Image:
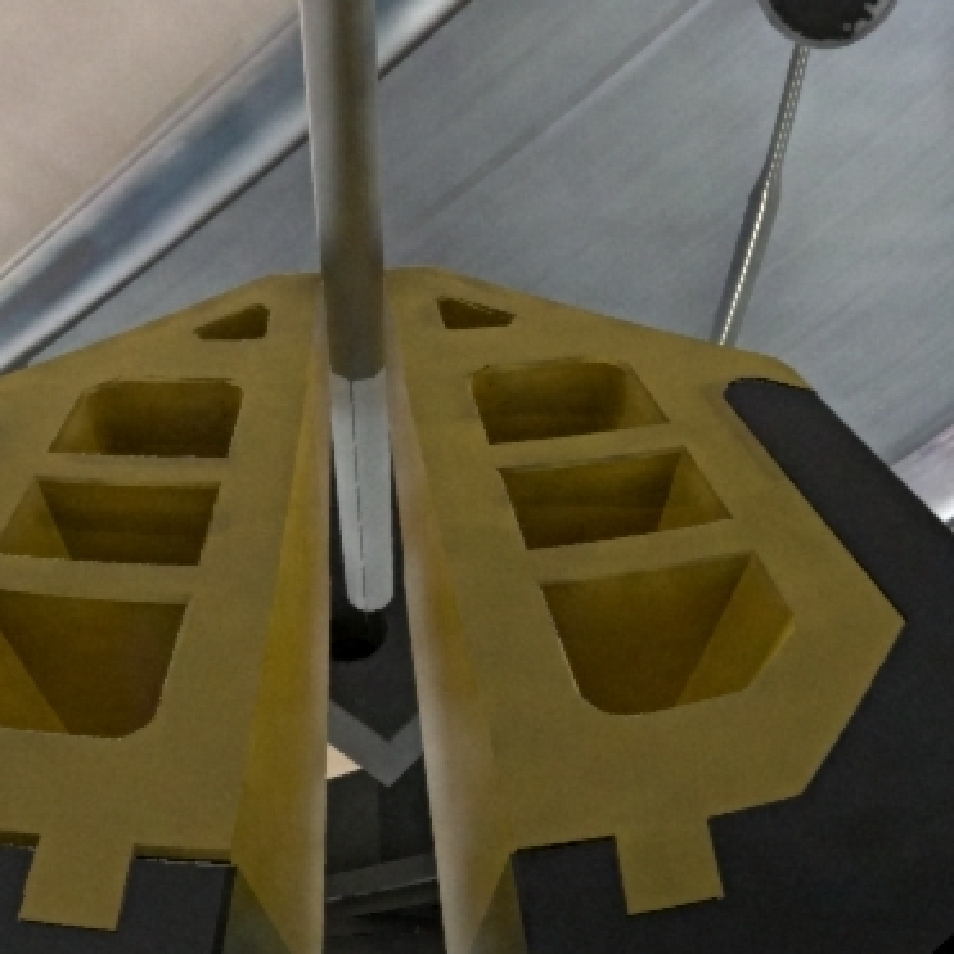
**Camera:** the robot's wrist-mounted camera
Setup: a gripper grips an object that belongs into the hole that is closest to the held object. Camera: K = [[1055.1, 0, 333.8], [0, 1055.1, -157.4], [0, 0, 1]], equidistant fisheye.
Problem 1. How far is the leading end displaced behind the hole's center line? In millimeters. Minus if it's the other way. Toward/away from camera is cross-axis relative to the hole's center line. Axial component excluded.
-2

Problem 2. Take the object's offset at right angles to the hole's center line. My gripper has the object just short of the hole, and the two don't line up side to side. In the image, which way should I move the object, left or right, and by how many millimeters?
Left, 3 mm

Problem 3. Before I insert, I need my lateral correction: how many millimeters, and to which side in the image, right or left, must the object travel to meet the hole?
3 mm, left
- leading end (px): (370, 594)
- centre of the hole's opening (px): (347, 628)
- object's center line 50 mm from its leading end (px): (356, 344)
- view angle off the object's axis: 27 deg
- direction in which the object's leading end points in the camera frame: [0.05, 0.92, 0.38]
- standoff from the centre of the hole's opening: 14 mm
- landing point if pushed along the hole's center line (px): (371, 638)
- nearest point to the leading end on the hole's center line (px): (343, 584)
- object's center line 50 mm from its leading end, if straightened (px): (361, 342)
